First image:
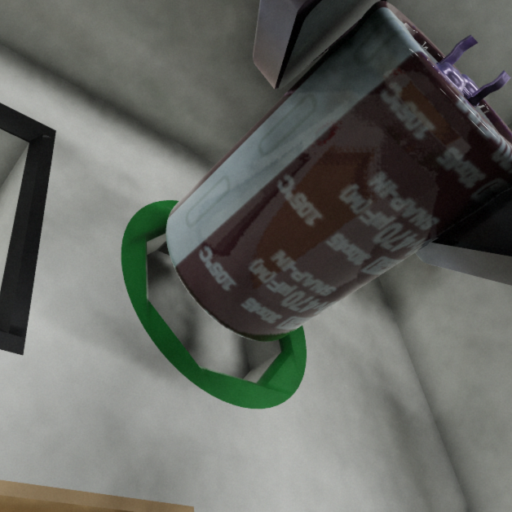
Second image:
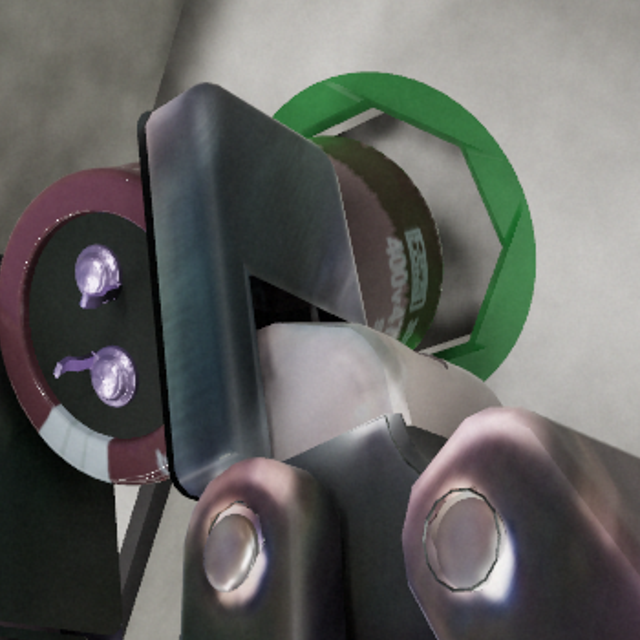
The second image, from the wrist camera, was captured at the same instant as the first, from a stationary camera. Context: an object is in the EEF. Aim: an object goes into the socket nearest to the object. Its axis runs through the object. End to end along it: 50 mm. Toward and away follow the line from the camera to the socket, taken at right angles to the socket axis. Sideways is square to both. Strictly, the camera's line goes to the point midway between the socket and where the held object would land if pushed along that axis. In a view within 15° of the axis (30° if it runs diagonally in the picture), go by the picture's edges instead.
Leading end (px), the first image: x=229, y=269
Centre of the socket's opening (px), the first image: x=221, y=294
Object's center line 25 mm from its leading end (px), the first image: x=336, y=183
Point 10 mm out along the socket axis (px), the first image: x=258, y=265
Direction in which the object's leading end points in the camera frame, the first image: [-0.60, 0.55, 0.57]
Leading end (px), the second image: x=339, y=253
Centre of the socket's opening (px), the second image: x=373, y=239
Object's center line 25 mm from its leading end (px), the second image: x=227, y=287
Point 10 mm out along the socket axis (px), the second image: x=335, y=252
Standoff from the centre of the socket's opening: 4.9 mm
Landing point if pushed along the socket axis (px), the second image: x=357, y=247
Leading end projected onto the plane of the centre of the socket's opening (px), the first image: x=212, y=283

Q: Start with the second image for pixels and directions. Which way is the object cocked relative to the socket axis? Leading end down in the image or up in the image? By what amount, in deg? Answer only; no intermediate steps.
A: 1° down

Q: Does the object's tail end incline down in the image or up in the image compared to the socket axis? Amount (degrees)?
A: 1° up

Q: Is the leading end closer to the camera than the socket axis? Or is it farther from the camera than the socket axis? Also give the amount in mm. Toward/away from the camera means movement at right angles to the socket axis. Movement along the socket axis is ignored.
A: 2.6 mm farther

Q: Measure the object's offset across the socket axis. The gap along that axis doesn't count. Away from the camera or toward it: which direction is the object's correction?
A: Toward the camera.

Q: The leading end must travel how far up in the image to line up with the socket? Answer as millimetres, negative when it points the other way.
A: 0.3

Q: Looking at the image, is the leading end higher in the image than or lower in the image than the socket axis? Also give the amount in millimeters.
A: 0.3 mm lower

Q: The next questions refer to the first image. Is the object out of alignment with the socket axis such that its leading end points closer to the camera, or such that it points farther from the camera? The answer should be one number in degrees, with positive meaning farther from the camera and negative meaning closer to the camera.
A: -1
